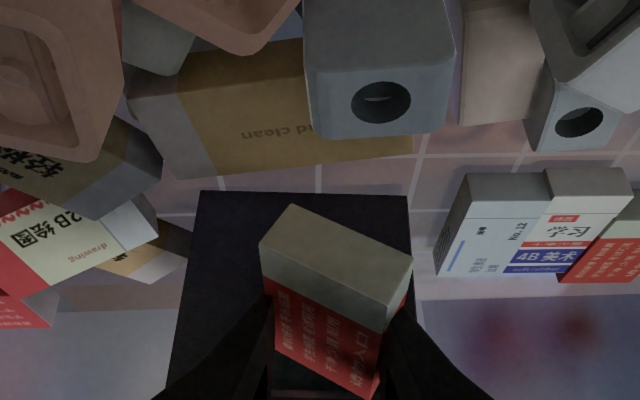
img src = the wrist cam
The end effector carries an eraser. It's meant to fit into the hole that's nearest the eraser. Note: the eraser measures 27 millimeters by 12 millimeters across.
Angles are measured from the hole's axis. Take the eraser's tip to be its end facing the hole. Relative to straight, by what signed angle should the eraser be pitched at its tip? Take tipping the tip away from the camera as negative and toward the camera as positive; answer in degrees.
-7°

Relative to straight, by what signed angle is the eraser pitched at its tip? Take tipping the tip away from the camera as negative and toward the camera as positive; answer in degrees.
+7°

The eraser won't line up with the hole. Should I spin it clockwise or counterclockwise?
Spin it 28° counterclockwise.

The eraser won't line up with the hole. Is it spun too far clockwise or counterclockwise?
It's spun 28° too far clockwise.

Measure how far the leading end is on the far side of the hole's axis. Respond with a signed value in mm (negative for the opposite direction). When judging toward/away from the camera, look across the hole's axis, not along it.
0

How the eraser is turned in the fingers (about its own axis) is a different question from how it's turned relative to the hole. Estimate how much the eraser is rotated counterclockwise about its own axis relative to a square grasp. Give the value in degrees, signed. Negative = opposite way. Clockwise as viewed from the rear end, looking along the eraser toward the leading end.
-28

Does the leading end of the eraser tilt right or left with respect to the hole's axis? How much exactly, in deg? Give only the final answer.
Right, 1°

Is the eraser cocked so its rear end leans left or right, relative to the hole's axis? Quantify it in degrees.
Left, 1°
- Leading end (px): x=330, y=354
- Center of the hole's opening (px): x=327, y=360
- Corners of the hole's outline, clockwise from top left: x=269, y=329, x=385, y=332, x=388, y=392, x=265, y=389
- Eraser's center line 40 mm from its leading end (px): x=335, y=262
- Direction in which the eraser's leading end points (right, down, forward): [0.00, 0.65, 0.76]
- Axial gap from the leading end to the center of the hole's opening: 4 mm
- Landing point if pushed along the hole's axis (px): x=330, y=359
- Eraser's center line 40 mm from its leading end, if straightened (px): x=337, y=285
